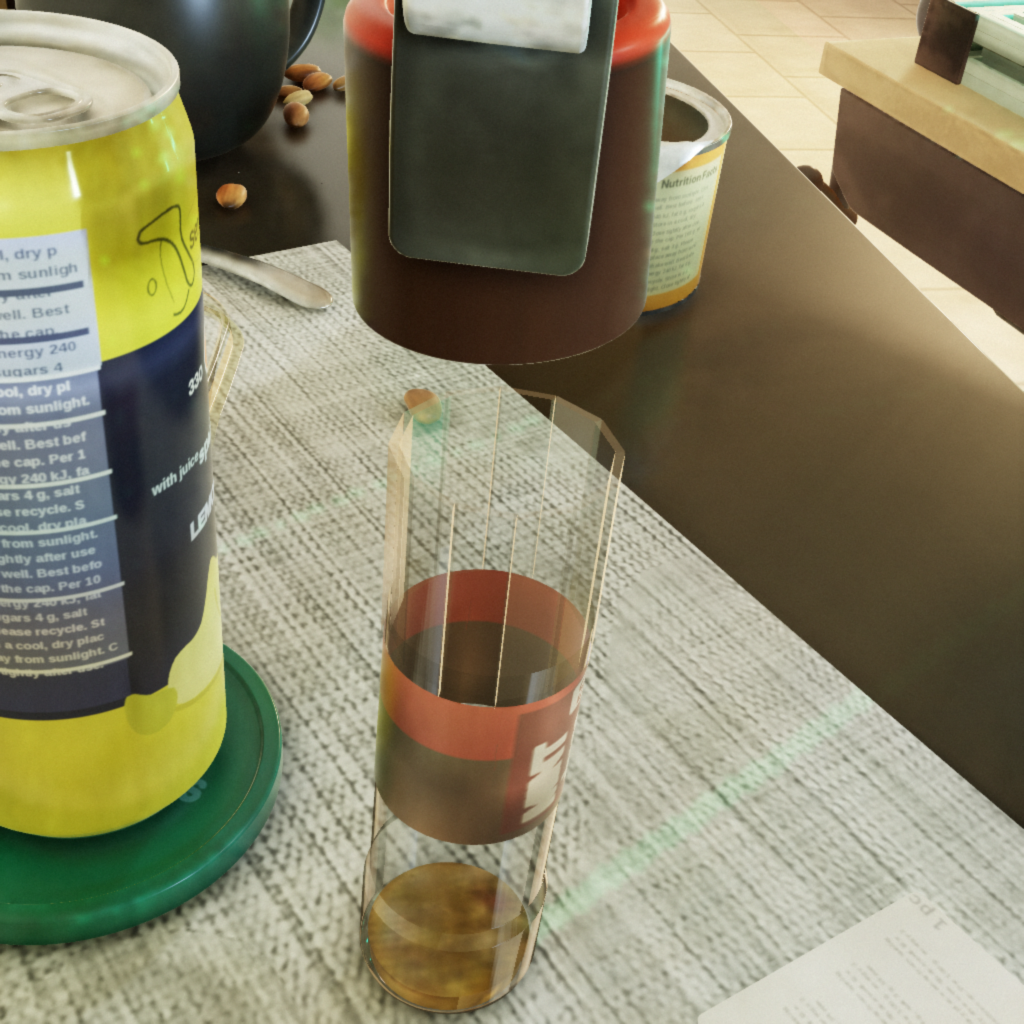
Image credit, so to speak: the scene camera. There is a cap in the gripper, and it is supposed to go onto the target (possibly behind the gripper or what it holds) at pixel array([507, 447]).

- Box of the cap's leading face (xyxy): [352, 229, 646, 366]

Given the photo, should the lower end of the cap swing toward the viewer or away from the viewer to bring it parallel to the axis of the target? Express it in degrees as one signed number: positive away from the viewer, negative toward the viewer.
-1

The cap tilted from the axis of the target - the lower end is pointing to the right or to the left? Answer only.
Right

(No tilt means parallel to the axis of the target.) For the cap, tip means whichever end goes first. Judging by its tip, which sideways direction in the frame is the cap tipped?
Right
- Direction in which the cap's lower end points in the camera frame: [-0.01, 0.80, 0.60]
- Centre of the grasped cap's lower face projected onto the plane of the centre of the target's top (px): (487, 428)
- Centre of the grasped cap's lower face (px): (499, 292)

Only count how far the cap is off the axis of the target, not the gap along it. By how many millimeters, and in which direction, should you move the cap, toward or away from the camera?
4 mm toward the camera
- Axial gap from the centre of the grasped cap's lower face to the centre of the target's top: 22 mm
